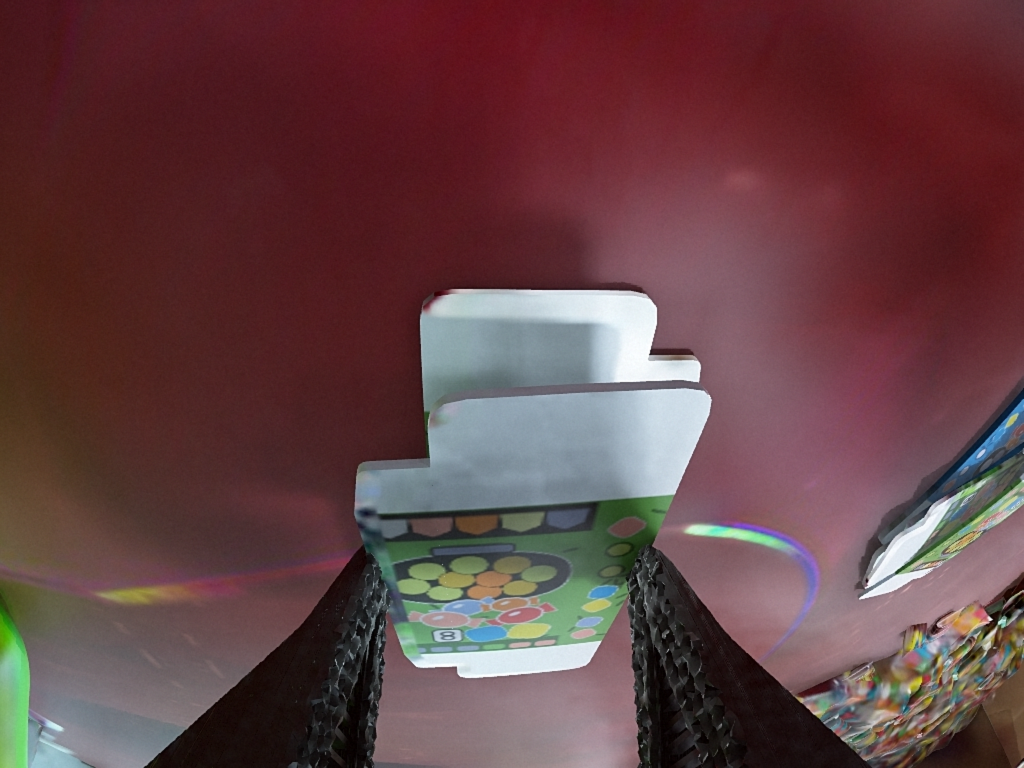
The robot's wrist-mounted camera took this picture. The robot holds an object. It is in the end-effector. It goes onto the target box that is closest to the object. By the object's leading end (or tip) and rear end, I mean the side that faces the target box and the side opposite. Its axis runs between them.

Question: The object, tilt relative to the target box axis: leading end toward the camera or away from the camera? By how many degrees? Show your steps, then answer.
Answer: If it were straight, the object would be seen about 60° from end-on
It's seen about 65° from end-on
Its rear end leans 65 - 60 = 5° away from the camera, so its leading end points toward the camera
So: 5 degrees toward
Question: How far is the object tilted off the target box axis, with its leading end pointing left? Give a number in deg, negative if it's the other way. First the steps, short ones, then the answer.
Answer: Leading end at [511, 591]
10 mm back along its center line: [516, 629]
If it were straight, that would be at [516, 627]
The difference has a component of 0.5 px left
At about 4.31 px/mm, that's 0.5 / 4.31 = 0.1 mm
Its rear end leans asin(0.1 / 10) = 1° that way, so its leading end points right
So: -1
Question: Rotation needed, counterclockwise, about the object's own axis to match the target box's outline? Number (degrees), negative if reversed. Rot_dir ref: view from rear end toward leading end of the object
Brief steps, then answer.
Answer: Across its leading end, its midline runs from [385, 598] to [631, 578]
Matched to the target box, that would run from [385, 597] to [630, 579]
So it's rolled about 1° counterclockwise
So: -1
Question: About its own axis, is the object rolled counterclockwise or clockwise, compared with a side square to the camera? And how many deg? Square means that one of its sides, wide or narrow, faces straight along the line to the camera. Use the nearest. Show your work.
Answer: Across its leading end, its midline runs from [385, 598] to [631, 578]
Square to the camera, that would run from [388, 603] to [633, 572]
So it's rolled about 6° clockwise
So: 6 degrees clockwise
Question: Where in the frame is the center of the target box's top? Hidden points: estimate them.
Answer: [548, 522]
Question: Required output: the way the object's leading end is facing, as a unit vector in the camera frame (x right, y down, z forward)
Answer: [-0.12, -0.66, 0.74]
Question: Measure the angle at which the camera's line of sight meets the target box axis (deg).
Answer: 54
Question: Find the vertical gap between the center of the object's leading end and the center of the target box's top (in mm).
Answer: 18.4
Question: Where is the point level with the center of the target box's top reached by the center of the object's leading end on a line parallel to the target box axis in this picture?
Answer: [503, 532]
